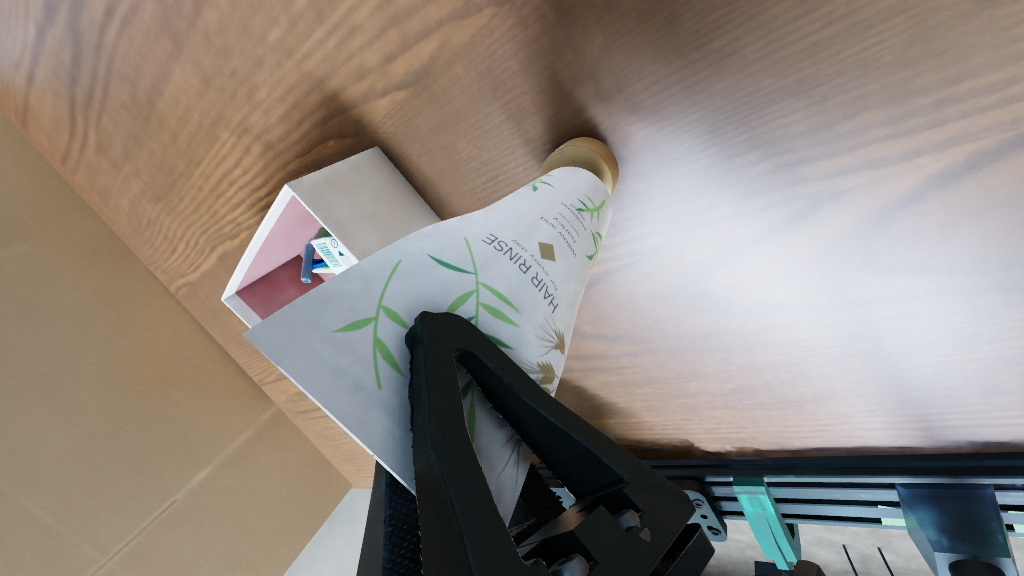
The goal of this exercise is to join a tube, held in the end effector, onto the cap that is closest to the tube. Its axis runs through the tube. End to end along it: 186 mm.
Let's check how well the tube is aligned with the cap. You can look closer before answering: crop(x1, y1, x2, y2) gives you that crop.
crop(350, 120, 660, 430)
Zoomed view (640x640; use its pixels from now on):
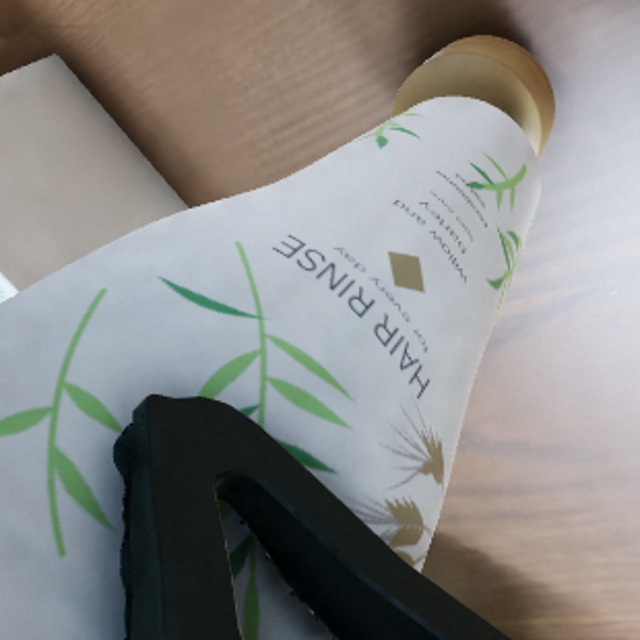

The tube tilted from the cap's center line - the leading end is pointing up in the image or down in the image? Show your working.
Leading end at (455, 182)
50 mm back along its center line: (407, 243)
If it were straight, that would be at (396, 261)
The difference has a component of 18.7 px up in the image
At about 3.69 px/mm, that's 18.7 / 3.69 = 5.1 mm
Its back end leans asin(5.1 / 50) = 6° that way, so its leading end points down in the image
Final answer: Down

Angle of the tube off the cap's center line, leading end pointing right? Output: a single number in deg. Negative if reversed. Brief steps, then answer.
Leading end at (455, 182)
50 mm back along its center line: (407, 243)
If it were straight, that would be at (396, 261)
The difference has a component of 9.4 px right
At about 4.03 px/mm, that's 9.4 / 4.03 = 2.3 mm
Its back end leans asin(2.3 / 50) = 3° that way, so its leading end points left
Final answer: -3

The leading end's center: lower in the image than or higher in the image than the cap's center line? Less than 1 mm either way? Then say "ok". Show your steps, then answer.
Leading end at (455, 182), cap at (462, 133)
Gap along the axis ≈ 21.7 mm
Pushed straight on, it lands at (475, 155)
Its miss has a component of 19.2 px down in the image
Scale that way ≈ 3.16 px/mm
Offset = 19.2 / 3.16 = 6.1 mm
Final answer: Lower
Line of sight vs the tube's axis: 21 degrees
